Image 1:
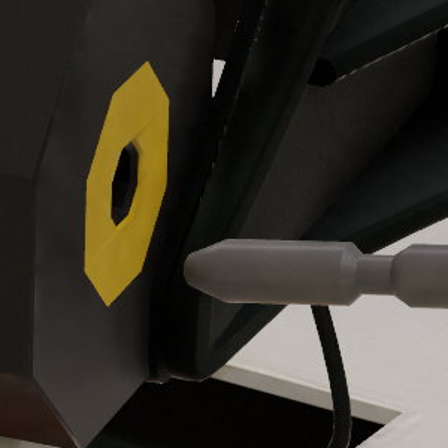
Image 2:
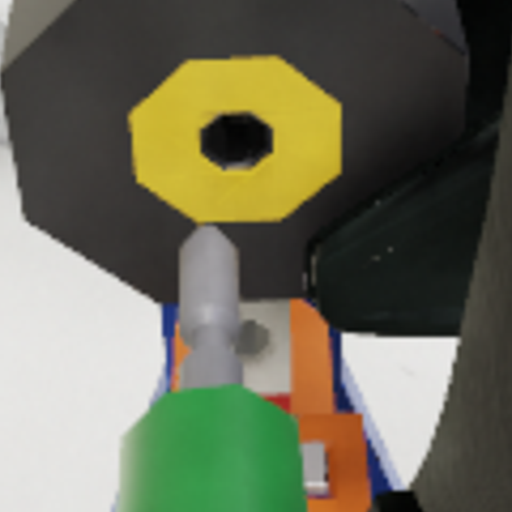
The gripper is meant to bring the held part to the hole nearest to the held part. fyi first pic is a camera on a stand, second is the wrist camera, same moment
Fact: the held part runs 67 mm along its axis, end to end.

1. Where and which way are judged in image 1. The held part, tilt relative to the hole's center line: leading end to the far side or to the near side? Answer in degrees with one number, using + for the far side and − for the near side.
3
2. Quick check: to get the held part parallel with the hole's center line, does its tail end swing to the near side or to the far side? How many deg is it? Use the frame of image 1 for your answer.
Far side, 3°
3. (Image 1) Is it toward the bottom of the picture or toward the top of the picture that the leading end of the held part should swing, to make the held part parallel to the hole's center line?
Up
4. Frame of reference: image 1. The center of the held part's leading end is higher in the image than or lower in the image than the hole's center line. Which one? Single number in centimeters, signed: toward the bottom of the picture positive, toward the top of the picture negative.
0.7
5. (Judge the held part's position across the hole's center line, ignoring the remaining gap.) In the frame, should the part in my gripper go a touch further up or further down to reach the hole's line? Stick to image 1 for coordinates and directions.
up
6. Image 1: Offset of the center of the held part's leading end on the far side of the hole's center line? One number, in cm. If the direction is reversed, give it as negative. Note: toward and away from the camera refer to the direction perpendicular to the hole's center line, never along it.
-0.1
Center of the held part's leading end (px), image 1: (187, 269)
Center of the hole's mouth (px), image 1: (126, 183)
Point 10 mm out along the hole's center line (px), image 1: (225, 200)
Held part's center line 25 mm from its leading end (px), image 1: (439, 276)
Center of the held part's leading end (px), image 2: (207, 235)
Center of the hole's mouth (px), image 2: (236, 143)
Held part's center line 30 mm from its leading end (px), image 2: (212, 426)
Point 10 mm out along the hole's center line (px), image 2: (239, 205)
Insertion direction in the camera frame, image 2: [-0.03, -0.65, 0.76]
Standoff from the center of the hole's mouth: 0.8 cm
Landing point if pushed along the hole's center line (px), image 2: (206, 188)
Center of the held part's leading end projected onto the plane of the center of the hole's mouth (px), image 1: (111, 255)
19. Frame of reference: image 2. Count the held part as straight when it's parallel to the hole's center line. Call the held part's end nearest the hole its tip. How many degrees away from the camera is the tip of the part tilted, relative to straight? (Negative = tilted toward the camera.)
9°
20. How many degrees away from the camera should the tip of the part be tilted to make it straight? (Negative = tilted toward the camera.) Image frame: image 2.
-9°
